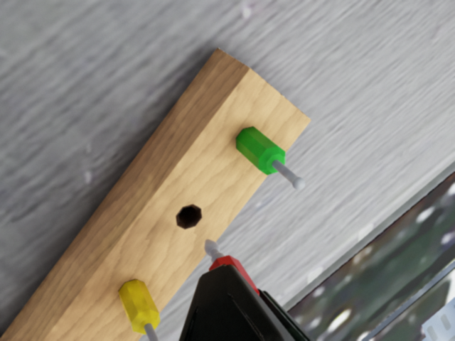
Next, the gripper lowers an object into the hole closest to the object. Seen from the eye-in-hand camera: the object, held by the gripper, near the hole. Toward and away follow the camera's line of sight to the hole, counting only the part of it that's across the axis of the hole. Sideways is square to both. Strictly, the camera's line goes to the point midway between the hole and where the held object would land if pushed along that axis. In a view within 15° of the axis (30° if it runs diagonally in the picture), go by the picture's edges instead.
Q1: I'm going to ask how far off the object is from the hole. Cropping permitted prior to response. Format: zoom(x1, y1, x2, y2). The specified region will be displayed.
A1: zoom(170, 180, 270, 280)
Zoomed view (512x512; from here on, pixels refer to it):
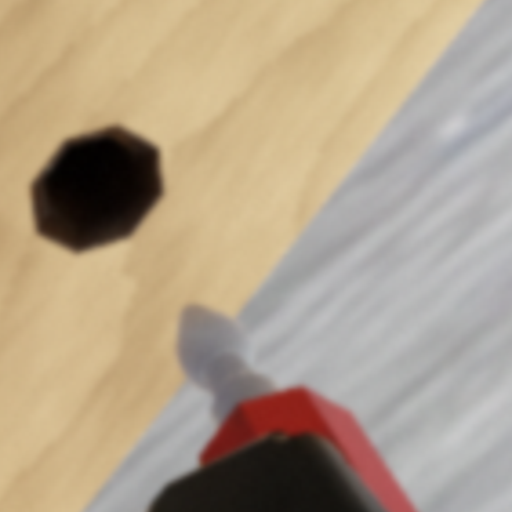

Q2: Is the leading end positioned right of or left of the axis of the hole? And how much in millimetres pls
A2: 0.3 mm right

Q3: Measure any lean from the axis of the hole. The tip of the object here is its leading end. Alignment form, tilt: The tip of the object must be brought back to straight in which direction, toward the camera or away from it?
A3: The tip must be brought back 8° toward the camera.
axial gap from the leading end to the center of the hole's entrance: 13.0 mm

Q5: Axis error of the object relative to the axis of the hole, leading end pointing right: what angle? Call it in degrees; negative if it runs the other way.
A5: 3

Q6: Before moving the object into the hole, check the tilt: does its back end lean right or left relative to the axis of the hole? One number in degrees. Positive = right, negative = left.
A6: -3
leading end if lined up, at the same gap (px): (174, 297)

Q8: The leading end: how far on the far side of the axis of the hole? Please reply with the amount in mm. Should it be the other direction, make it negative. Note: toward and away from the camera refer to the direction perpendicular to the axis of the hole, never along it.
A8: 1.9
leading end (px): (191, 314)
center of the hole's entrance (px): (97, 189)
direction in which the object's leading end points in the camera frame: [-0.31, -0.36, 0.88]
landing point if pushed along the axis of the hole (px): (114, 206)
